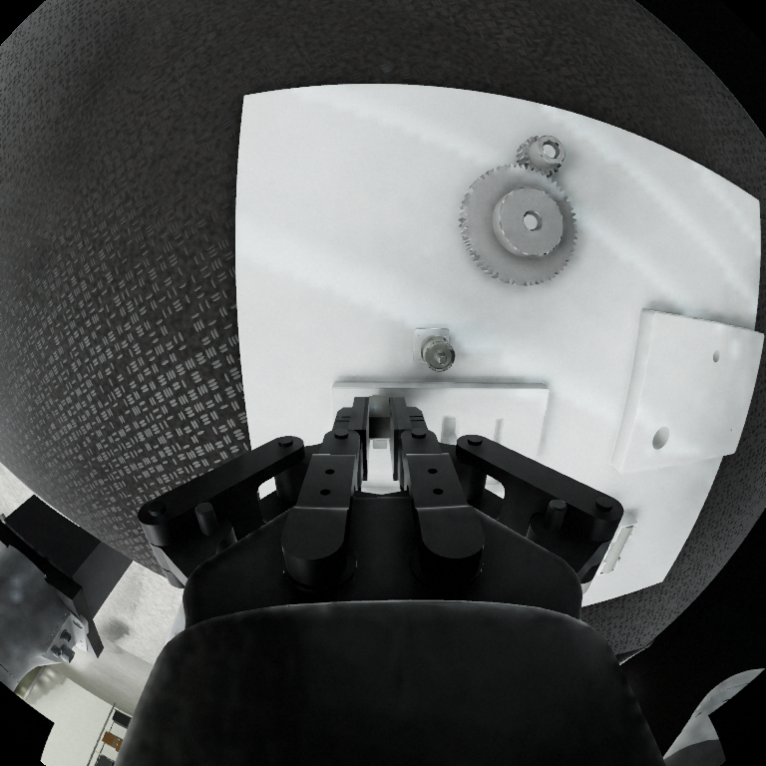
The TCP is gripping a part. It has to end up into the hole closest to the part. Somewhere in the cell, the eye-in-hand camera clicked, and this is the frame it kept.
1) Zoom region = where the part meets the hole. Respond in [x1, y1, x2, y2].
[330, 350, 460, 480]
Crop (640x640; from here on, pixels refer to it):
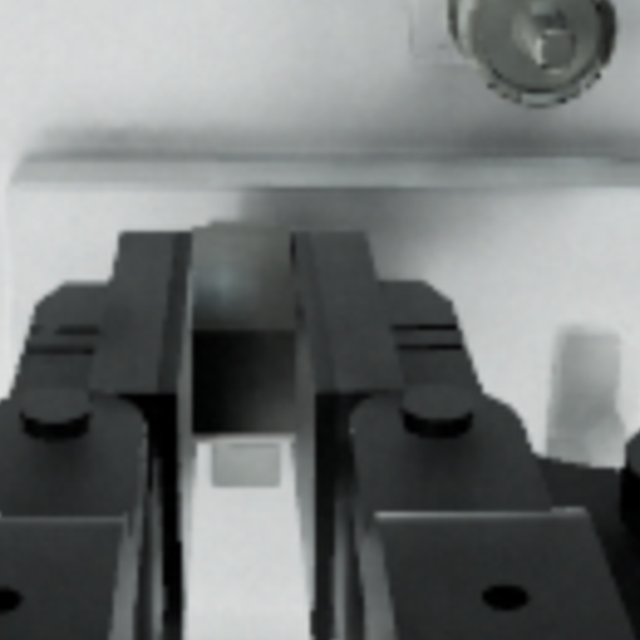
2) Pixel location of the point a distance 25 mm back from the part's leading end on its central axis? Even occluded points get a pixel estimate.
(243, 381)
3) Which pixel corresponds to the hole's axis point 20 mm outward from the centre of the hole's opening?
(247, 496)
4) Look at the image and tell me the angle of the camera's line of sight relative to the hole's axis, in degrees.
25 deg
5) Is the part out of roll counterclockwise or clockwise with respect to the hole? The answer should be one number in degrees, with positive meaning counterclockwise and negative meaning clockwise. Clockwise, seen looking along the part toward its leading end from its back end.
+1
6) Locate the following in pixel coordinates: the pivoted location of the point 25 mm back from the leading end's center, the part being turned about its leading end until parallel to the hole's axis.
(242, 414)
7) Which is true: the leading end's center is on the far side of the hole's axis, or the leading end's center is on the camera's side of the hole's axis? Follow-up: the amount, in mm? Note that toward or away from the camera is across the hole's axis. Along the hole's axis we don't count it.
Camera's side, 12 mm
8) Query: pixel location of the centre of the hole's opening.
(246, 406)
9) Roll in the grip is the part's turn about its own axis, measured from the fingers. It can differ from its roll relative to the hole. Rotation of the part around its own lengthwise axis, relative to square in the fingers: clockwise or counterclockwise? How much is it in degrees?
0 deg
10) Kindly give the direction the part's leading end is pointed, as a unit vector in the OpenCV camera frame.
[-0.01, -0.18, 0.98]
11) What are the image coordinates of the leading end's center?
(243, 307)
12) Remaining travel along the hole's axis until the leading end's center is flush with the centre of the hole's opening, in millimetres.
3 mm
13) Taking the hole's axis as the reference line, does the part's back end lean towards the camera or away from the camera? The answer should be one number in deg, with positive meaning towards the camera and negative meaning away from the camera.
+7
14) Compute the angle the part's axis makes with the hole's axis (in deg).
7 deg
